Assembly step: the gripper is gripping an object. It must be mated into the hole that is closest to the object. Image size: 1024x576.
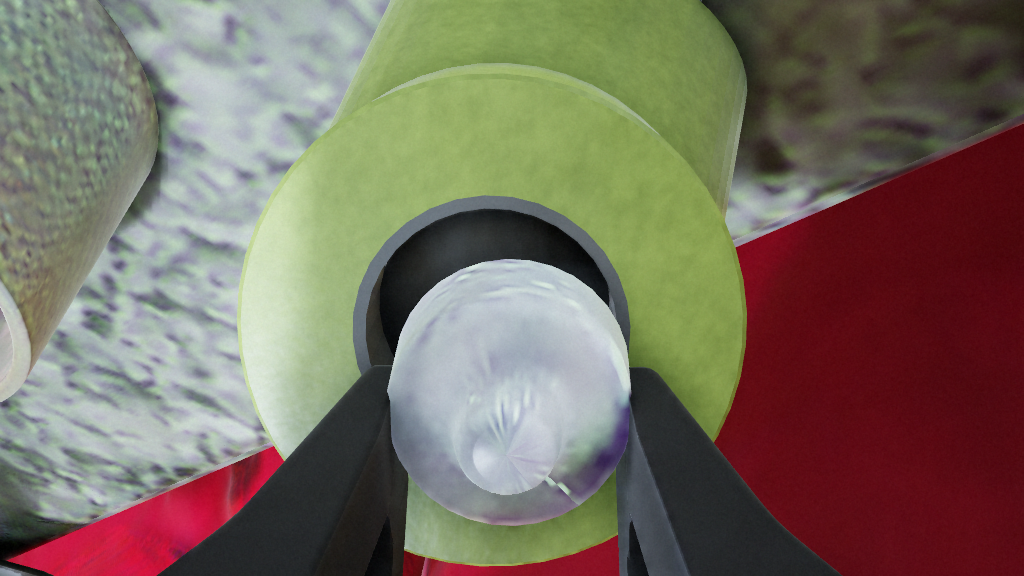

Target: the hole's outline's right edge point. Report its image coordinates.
(616, 342)
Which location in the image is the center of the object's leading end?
(512, 367)
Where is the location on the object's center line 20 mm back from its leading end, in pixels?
(506, 450)
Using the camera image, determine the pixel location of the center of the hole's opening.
(491, 333)
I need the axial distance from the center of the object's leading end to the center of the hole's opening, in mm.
12.3 mm
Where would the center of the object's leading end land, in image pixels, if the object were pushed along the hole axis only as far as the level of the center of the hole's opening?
(513, 334)
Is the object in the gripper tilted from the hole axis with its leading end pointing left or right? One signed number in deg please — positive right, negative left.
0
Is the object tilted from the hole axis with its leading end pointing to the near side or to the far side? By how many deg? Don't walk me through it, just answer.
near side, 3°
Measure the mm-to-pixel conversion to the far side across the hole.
8.9
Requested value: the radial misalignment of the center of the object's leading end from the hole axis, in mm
2.4 mm
